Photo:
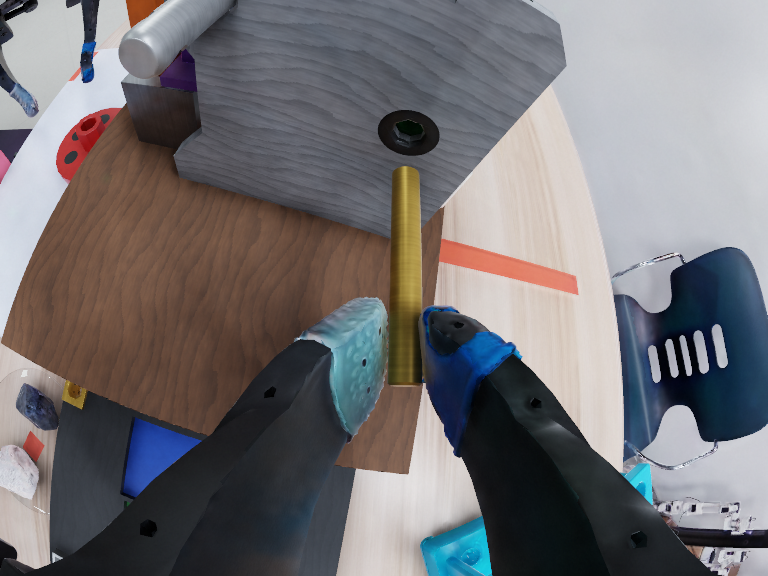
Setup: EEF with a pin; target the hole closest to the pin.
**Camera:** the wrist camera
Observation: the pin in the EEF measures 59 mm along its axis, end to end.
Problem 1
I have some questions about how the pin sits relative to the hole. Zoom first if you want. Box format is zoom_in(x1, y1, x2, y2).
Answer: zoom_in(310, 80, 510, 280)
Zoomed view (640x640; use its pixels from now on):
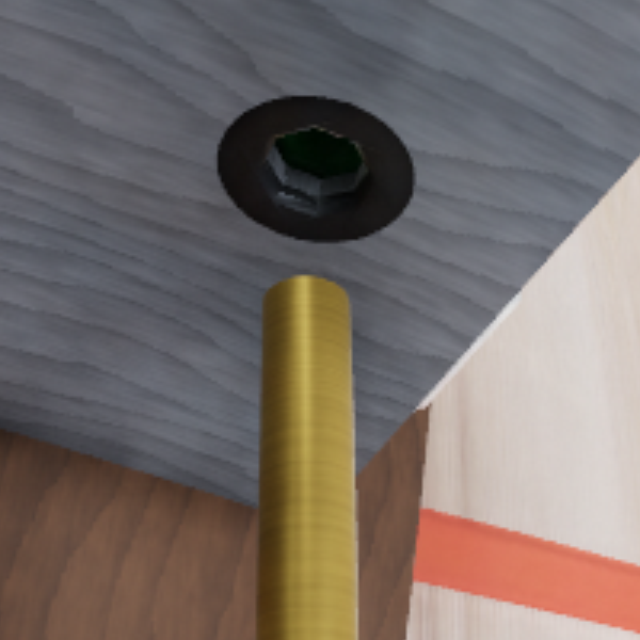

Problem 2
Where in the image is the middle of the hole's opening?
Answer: [316, 172]

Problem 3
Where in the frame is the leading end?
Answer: [305, 299]

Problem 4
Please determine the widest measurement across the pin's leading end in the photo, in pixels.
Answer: 87

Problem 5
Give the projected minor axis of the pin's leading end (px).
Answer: 54

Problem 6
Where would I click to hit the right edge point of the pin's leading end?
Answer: [349, 303]

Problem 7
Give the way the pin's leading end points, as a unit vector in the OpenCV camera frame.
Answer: [0.03, -0.94, 0.34]

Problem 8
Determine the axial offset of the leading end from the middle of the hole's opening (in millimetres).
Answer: 8.4

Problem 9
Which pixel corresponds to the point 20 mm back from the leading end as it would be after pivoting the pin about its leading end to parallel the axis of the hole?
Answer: [267, 477]

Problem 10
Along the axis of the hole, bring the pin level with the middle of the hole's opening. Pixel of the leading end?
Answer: [319, 236]

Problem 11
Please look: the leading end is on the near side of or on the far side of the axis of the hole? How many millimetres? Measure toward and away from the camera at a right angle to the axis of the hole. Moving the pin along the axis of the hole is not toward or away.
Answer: 8.2 mm to the far side

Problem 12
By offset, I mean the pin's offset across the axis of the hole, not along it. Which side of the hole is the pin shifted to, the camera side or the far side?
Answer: The far side, 8.2 mm.
